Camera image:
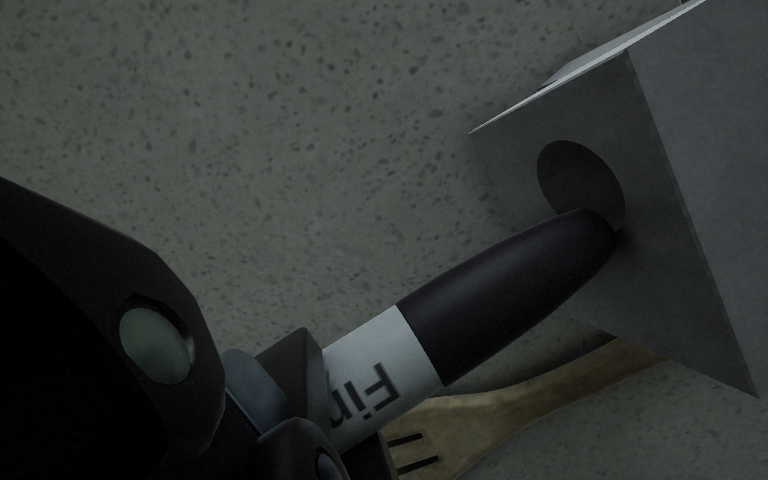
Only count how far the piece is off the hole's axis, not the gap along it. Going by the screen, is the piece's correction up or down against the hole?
The correction is up on the screen.

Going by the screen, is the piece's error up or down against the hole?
The error is down on the screen.

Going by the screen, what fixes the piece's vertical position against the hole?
Bring it higher
